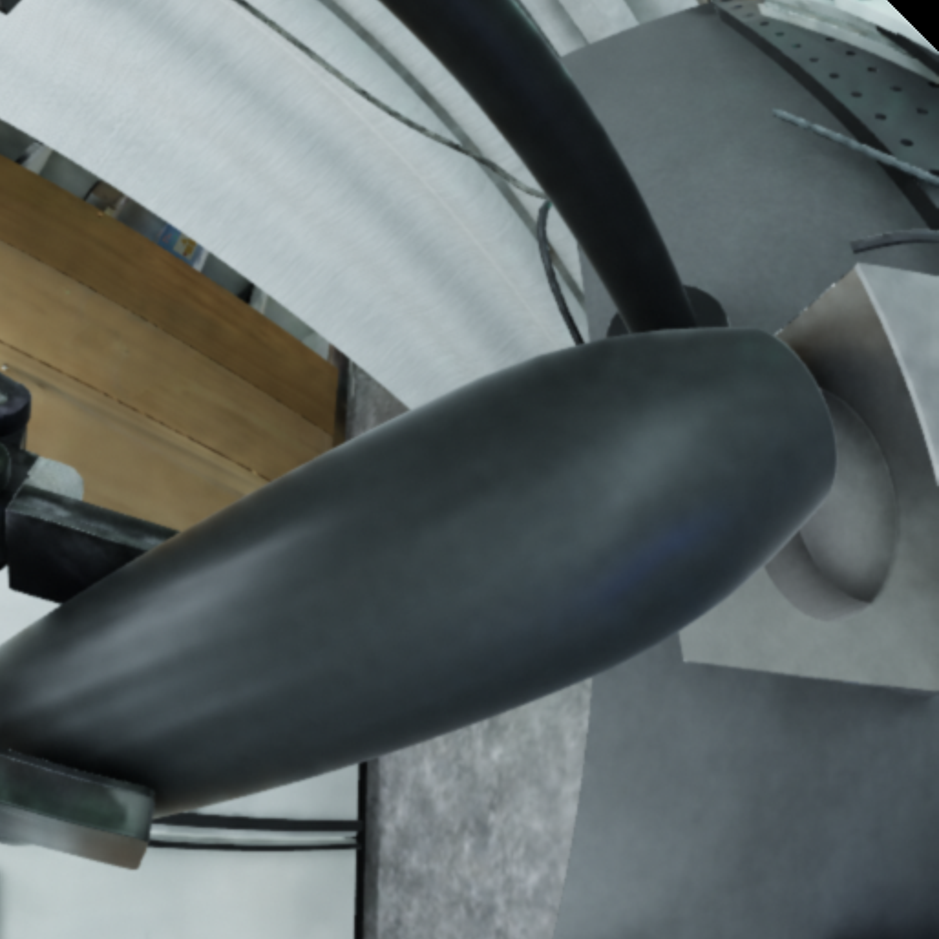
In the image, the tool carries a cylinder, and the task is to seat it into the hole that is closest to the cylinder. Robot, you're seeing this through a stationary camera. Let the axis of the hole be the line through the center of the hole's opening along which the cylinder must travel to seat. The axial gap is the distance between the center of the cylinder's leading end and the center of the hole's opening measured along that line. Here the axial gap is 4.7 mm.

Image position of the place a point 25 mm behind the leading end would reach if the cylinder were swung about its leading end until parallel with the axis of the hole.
x=631, y=437
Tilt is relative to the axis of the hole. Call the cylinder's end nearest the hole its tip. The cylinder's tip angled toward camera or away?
toward
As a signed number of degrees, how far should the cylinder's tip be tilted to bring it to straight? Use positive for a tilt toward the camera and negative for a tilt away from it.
-11°
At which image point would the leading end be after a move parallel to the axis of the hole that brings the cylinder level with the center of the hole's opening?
x=805, y=412
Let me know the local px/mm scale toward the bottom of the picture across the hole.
7.1
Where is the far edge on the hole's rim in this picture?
x=745, y=509
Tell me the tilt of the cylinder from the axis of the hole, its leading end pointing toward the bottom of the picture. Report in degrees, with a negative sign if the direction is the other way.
-12
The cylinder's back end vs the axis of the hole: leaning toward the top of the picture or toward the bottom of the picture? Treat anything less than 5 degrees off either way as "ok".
down
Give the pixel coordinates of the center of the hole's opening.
x=809, y=504
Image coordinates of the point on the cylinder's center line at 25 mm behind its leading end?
x=632, y=484
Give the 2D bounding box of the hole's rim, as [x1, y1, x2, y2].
[742, 384, 897, 621]
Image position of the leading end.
x=783, y=415
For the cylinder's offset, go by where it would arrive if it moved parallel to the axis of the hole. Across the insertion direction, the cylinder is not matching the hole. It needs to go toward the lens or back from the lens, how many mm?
Back from the lens, 3.1 mm.
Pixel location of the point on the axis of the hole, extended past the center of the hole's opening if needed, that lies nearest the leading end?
x=788, y=510
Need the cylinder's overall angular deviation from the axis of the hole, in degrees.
17
